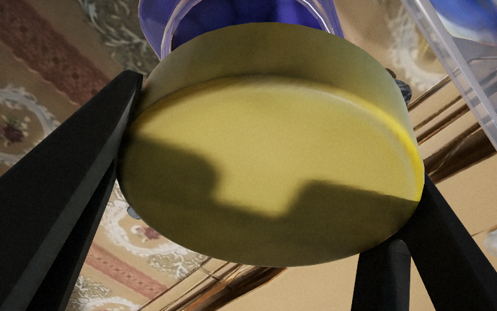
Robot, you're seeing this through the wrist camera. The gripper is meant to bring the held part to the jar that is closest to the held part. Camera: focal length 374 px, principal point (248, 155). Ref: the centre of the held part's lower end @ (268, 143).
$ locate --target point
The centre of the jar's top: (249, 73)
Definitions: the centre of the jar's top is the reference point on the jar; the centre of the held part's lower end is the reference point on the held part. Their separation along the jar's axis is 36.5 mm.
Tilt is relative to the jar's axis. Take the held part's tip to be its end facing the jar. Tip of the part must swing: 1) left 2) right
1
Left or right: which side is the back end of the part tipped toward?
Left
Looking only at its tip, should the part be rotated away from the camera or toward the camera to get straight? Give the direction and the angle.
Away from the camera, 11°
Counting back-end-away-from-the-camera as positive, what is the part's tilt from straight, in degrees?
11 degrees
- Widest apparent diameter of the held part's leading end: 270 px
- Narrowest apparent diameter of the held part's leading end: 193 px
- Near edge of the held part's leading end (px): (263, 21)
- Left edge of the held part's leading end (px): (141, 140)
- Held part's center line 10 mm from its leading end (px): (266, 179)
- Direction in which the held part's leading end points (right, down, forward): [0.08, -0.74, 0.67]
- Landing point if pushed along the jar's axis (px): (262, 73)
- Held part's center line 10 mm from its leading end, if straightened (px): (270, 172)
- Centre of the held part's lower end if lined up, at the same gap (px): (249, 143)
